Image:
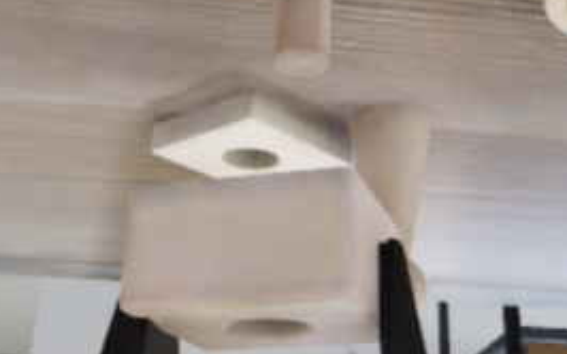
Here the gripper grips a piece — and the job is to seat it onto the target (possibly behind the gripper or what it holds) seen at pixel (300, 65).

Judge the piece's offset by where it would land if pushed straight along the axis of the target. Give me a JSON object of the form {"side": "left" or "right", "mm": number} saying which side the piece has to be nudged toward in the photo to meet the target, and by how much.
{"side": "right", "mm": 2.8}

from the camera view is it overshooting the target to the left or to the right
to the left

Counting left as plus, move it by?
-2.8 mm

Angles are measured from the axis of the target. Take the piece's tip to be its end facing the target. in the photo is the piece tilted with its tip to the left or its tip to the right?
left

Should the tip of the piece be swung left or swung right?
It should be swung right.

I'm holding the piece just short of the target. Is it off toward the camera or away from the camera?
It's off toward the camera.

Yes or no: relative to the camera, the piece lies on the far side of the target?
No
